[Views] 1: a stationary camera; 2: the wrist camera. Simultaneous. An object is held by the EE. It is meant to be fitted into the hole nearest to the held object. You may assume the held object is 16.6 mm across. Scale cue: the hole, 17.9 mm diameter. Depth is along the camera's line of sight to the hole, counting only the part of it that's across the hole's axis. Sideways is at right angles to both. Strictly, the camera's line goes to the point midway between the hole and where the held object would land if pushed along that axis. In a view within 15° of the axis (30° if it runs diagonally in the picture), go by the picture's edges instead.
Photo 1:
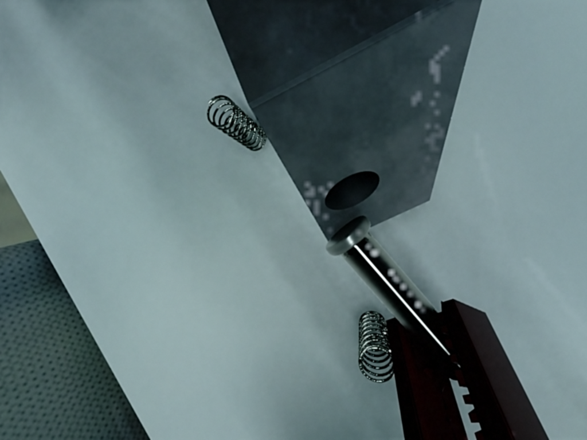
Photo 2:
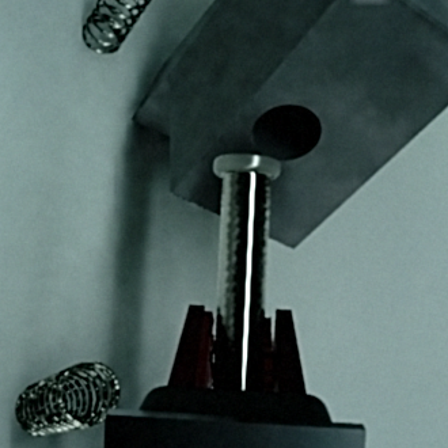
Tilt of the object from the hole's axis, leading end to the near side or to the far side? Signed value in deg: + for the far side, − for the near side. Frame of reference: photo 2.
-36.0
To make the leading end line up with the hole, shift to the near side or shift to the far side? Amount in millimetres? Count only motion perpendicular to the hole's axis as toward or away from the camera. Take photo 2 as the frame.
Near side, 0.5 mm
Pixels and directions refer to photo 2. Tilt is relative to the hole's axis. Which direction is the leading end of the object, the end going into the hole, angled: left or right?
right
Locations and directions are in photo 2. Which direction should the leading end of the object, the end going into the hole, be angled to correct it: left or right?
left
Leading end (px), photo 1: (343, 231)
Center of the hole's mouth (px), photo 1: (352, 192)
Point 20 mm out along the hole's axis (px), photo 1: (383, 248)
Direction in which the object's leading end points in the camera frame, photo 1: [-0.66, -0.75, -0.05]
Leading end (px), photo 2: (247, 160)
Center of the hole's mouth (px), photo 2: (286, 133)
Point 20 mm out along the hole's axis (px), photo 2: (296, 186)
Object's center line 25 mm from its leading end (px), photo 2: (243, 260)
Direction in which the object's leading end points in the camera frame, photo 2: [0.05, -0.99, 0.16]
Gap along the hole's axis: 7.4 mm
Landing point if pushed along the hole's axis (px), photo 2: (245, 142)
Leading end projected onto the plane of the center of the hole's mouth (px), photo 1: (334, 213)
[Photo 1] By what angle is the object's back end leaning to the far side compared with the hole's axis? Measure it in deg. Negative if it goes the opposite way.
35.4
